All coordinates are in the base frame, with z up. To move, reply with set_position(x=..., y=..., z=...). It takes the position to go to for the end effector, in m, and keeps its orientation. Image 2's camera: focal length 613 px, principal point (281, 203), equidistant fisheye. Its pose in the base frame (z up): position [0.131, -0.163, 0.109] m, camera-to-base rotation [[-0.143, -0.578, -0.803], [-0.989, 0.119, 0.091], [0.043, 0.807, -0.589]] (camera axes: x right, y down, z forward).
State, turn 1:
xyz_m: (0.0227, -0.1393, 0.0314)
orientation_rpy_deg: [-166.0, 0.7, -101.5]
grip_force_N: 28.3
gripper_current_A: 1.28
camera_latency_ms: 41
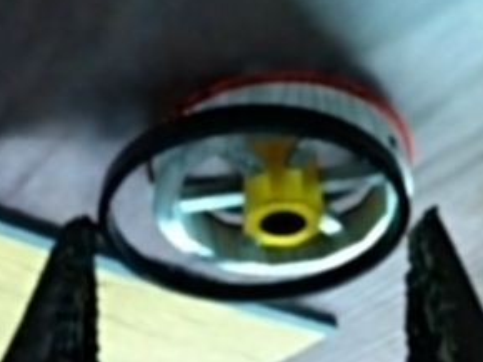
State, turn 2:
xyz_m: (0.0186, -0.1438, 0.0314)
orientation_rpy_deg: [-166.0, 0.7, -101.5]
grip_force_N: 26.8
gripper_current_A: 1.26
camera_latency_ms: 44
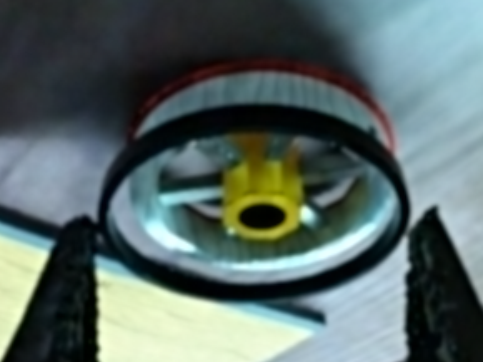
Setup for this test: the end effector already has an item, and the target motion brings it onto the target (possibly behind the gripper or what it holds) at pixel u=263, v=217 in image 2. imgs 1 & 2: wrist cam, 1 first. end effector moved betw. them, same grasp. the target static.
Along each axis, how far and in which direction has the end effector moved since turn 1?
(-0.0041, -0.0045, 0.0000)
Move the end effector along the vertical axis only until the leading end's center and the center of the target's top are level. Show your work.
Now at (0.0186, -0.1438, 0.0314)
Move by (0.0000, 0.0000, -0.0016)
x: 0.0186 + 0.0000 = 0.0186
y: -0.1438 + 0.0000 = -0.1438
z: 0.0314 - 0.0016 = 0.0298
Answer: set_position(x=0.0186, y=-0.1438, z=0.0298)
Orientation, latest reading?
[-166.0, 0.7, -101.5]
